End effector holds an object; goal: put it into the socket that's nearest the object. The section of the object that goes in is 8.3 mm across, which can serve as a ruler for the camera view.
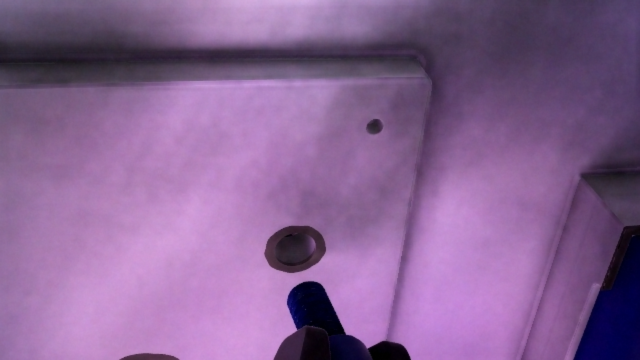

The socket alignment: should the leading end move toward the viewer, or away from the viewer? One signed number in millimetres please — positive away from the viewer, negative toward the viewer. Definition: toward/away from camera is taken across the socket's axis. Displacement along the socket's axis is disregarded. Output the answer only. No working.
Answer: -3.9
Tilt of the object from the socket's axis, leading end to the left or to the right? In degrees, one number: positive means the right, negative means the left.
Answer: -4
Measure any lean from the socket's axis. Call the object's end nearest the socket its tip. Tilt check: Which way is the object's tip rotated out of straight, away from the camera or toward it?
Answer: The tip is rotated 7° away from the camera.
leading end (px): [305, 296]
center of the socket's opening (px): [295, 249]
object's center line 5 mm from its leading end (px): [311, 311]
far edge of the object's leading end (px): [310, 312]
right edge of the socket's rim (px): [315, 243]
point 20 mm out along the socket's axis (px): [314, 317]
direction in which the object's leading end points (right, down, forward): [-0.25, -0.44, 0.86]
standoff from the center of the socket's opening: 10.1 mm
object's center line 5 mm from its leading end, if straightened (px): [310, 313]
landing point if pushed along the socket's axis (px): [296, 263]
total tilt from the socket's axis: 8 deg
